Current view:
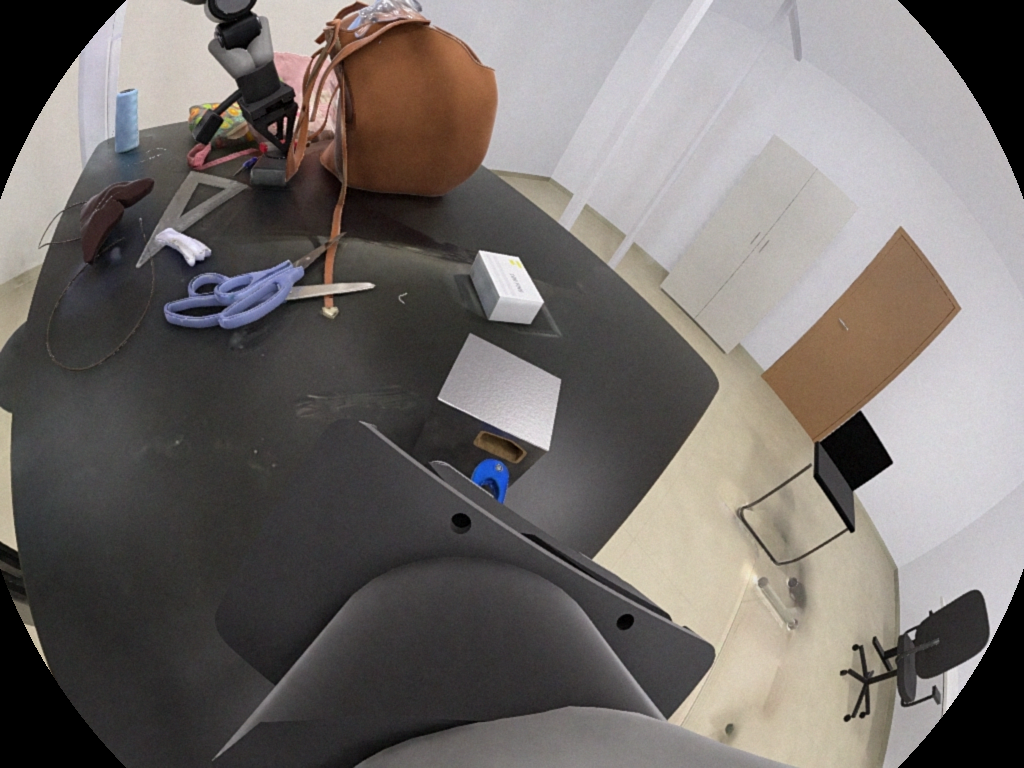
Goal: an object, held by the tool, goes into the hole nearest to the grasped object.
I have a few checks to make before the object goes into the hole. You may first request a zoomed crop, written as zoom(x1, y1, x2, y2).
zoom(470, 400, 570, 500)
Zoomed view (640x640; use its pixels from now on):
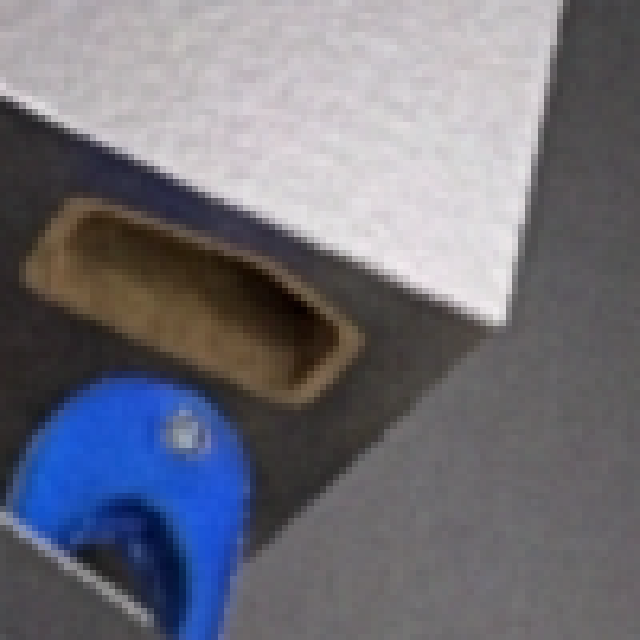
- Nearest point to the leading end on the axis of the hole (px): (167, 402)
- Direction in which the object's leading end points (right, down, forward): [0.23, -0.72, 0.66]
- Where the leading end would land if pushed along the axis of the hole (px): (194, 298)
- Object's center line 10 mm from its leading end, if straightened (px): (134, 503)
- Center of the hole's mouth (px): (197, 300)
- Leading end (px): (164, 401)
